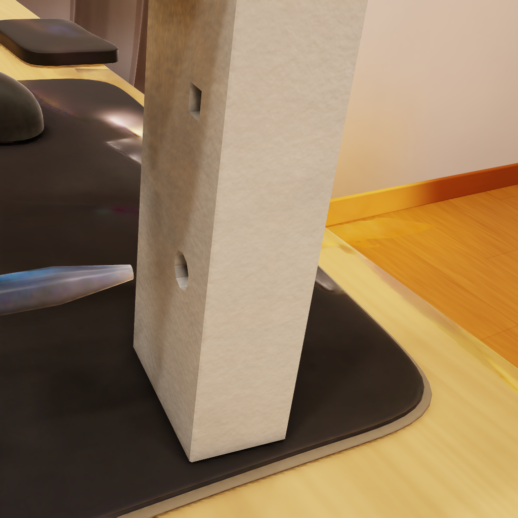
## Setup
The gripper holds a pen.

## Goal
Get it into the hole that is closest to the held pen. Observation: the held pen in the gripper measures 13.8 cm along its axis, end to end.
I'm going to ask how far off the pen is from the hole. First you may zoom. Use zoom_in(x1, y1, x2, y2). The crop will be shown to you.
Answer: zoom_in(0, 120, 270, 390)
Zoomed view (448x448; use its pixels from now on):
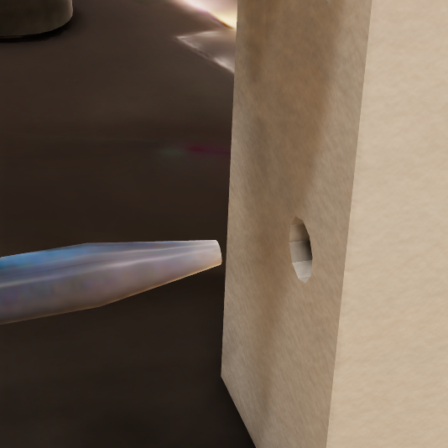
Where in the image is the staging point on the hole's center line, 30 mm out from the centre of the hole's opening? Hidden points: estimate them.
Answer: (113, 273)
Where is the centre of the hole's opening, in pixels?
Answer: (300, 249)
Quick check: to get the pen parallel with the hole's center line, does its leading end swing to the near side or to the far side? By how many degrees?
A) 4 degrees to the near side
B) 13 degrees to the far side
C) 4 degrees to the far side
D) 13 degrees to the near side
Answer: C
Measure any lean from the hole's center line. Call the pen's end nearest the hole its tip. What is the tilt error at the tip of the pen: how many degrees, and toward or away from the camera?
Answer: 4° toward the camera
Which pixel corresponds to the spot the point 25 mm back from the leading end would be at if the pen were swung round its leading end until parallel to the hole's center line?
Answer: (56, 272)
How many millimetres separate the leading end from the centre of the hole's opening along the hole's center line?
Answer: 12.8 mm
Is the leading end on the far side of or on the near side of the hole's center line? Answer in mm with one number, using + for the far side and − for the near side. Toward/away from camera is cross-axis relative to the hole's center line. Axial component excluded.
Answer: 2.6
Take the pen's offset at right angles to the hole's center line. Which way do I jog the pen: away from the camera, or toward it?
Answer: toward
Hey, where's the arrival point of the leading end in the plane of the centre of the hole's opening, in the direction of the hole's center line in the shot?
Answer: (294, 242)
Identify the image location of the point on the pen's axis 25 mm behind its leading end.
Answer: (57, 282)
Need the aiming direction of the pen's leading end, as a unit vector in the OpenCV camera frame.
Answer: [0.92, -0.18, 0.36]
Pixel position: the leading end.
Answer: (218, 252)
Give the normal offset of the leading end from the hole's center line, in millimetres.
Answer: 2.9 mm
